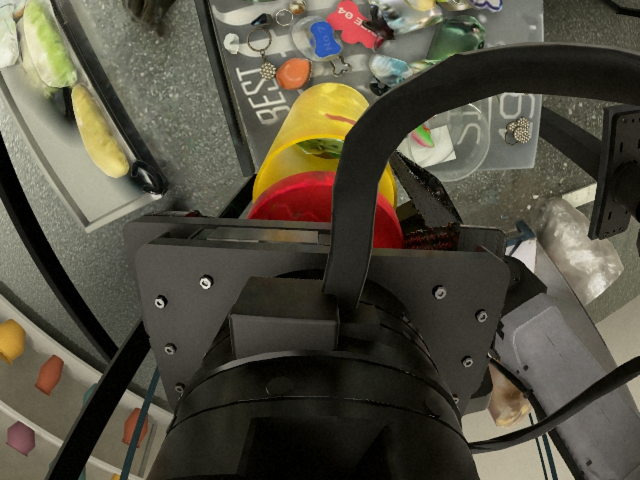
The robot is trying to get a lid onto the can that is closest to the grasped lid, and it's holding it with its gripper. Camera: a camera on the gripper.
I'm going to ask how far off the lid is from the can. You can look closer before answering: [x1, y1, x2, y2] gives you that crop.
[220, 60, 470, 310]
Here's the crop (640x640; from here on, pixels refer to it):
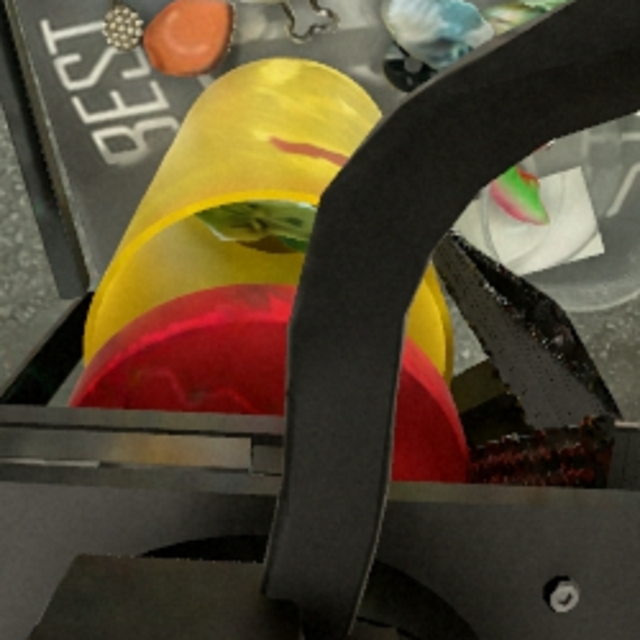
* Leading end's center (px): x=261, y=467
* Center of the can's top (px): x=268, y=369
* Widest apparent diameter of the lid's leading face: 399 px
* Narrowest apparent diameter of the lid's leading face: 320 px
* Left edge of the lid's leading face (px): x=63, y=458
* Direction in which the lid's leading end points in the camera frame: [0.03, -0.60, 0.80]
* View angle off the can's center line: 31°
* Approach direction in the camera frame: [0.04, -0.61, 0.79]
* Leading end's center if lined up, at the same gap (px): x=266, y=406
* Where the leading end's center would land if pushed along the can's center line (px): x=263, y=428
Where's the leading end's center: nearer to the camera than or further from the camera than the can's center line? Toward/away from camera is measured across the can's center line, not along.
Further
